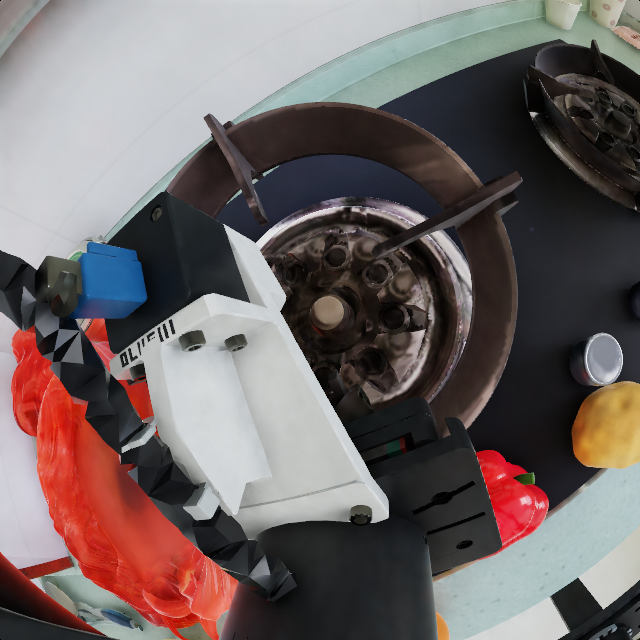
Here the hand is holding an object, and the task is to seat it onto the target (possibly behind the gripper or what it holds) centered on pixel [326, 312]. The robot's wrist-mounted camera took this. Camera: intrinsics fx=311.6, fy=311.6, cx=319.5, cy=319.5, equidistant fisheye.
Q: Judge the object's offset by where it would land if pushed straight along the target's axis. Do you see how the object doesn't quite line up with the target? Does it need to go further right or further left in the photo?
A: It needs to go further left.
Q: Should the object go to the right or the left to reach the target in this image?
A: The left
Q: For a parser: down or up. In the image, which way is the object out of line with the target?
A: up
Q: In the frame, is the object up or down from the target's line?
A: It's up from the line in the frame.
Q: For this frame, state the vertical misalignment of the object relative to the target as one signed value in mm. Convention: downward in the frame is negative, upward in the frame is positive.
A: +3.7 mm
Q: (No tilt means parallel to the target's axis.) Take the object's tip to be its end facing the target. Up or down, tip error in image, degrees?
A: Up 14°
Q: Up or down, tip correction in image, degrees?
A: Down 14°
